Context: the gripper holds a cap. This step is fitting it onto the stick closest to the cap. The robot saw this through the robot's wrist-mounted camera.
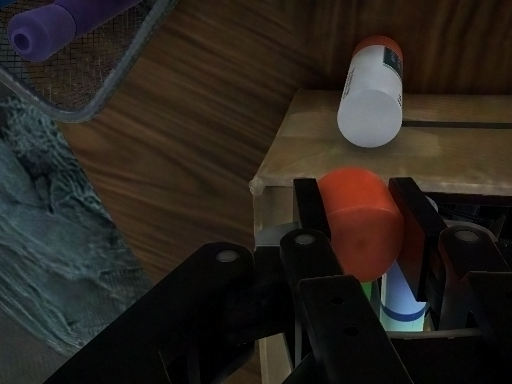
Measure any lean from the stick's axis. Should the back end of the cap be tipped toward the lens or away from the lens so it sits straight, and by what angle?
Away from the lens, 7°
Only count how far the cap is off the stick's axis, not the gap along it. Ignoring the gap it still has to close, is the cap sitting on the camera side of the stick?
No
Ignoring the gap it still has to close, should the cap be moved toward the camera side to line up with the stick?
Yes
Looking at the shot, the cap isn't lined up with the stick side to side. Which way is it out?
Left
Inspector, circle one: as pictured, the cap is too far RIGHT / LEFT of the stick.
Left
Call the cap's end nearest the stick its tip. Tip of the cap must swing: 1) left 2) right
2
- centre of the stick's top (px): (369, 119)
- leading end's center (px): (348, 206)
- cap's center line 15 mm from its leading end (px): (355, 228)
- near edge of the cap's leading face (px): (353, 167)
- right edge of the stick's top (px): (402, 123)
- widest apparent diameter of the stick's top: 65 px
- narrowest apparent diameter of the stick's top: 59 px
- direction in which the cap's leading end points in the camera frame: [0.01, -0.43, 0.90]
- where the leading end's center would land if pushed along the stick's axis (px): (360, 132)
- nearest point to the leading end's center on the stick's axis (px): (359, 190)
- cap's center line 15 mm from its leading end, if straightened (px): (344, 232)
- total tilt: 14°
